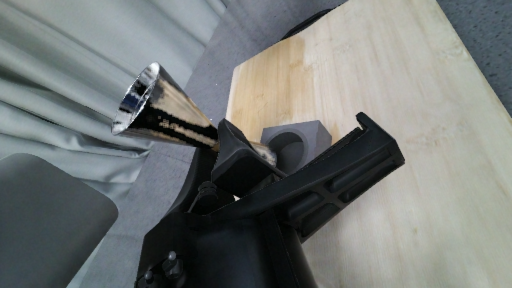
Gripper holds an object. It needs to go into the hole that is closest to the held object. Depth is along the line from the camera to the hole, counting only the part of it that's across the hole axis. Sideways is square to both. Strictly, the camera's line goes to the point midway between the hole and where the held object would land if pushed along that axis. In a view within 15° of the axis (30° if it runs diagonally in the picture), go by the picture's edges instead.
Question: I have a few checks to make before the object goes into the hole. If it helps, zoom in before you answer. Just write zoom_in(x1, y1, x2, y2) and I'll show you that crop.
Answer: zoom_in(100, 18, 370, 288)
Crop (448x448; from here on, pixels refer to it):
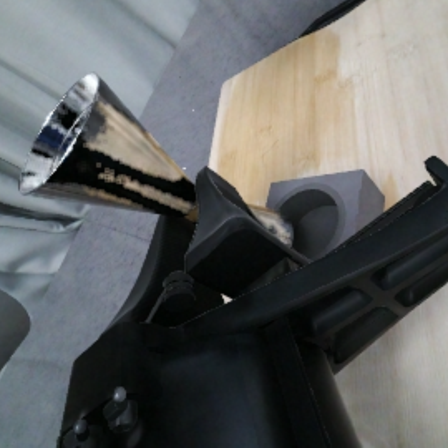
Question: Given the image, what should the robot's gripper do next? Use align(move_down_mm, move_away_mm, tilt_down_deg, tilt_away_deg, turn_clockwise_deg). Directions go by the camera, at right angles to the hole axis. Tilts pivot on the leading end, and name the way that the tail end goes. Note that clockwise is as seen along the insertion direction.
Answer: align(-21.1, -11.2, -2, 0, 0)
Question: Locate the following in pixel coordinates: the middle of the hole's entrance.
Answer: (302, 223)
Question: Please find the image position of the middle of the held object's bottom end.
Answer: (262, 242)
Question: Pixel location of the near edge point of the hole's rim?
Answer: (330, 241)
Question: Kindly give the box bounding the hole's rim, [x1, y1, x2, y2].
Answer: [270, 189, 338, 261]
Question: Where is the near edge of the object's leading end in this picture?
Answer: (285, 260)
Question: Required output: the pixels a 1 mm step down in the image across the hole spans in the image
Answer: 1.8
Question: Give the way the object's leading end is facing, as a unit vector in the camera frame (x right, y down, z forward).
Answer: [0.61, 0.39, 0.69]
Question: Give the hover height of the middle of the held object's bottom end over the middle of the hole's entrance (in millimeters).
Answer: 7
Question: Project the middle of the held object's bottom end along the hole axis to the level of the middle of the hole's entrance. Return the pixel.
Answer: (269, 246)
